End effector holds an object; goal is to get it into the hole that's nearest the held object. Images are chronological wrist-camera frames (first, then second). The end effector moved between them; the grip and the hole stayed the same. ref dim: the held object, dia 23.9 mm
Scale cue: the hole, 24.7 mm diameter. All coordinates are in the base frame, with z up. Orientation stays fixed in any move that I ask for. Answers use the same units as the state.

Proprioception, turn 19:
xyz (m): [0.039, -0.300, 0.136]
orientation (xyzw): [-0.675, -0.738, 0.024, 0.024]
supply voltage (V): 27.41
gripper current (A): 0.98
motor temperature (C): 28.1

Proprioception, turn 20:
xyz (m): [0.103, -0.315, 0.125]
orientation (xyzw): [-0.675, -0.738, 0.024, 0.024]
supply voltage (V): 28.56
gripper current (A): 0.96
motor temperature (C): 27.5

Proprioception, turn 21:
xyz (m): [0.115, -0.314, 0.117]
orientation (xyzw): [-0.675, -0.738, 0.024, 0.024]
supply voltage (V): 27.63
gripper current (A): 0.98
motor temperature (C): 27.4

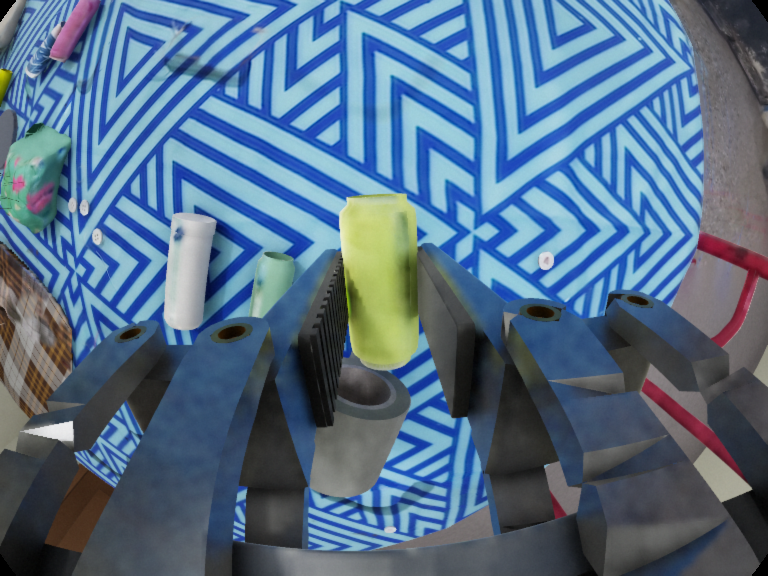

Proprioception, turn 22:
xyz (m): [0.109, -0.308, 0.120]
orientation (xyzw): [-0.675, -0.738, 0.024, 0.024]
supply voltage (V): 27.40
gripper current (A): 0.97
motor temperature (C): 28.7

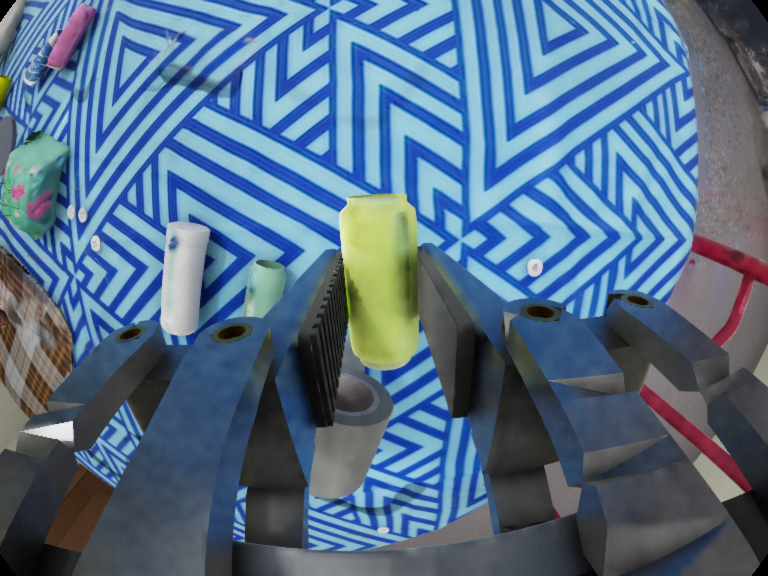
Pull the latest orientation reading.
[-0.675, -0.738, 0.024, 0.024]
